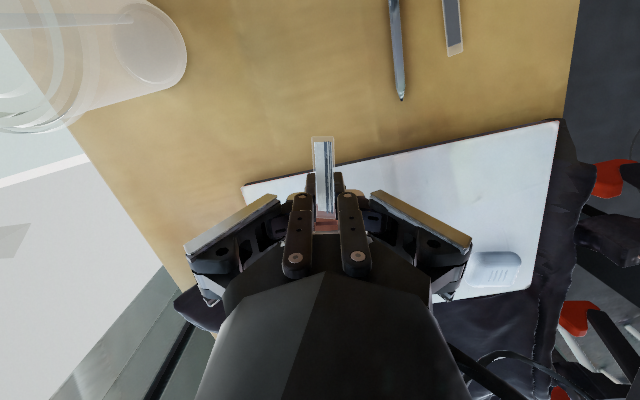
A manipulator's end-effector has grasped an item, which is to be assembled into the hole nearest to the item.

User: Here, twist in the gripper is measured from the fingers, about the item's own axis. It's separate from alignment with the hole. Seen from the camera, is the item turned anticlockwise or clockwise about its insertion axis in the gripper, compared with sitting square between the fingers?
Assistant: Clockwise

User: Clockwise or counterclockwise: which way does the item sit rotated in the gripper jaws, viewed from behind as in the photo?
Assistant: Clockwise

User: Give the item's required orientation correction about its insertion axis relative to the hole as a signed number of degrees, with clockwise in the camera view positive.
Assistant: -12°

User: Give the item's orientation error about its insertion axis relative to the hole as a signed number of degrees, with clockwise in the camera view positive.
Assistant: 12°

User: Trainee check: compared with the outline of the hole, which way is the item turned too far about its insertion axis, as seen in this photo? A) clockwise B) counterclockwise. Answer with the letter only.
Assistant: A
